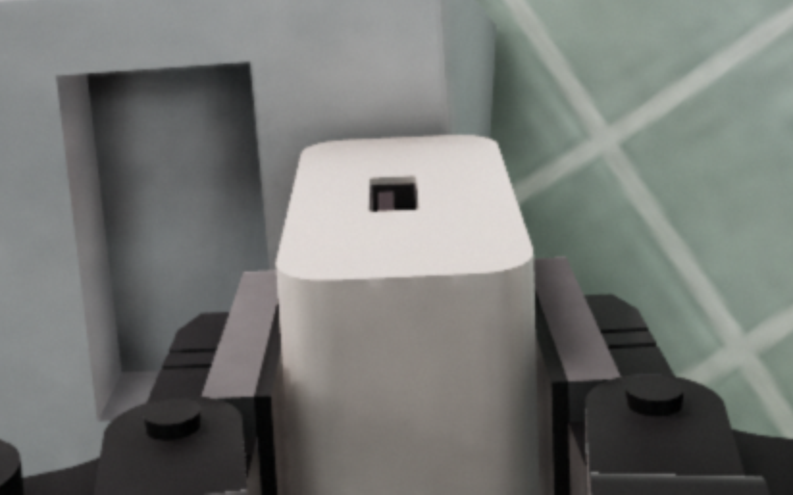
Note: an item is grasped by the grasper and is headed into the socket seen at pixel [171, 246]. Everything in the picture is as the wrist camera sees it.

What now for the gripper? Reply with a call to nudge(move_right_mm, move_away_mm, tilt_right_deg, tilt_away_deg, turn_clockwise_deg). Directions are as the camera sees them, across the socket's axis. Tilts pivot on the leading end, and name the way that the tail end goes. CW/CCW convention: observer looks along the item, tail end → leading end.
nudge(-33.4, -1.3, -1, -1, -2)
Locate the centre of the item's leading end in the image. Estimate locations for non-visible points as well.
[406, 310]
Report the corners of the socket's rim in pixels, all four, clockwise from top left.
[55, 75], [250, 61], [282, 409], [97, 421]
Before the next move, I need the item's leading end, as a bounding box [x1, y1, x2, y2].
[316, 133, 492, 477]
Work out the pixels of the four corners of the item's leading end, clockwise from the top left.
[316, 141], [480, 133], [492, 470], [336, 477]
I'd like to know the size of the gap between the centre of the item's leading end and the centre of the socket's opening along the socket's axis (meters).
0.0009
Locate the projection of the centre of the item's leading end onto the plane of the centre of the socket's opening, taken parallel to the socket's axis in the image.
[406, 307]
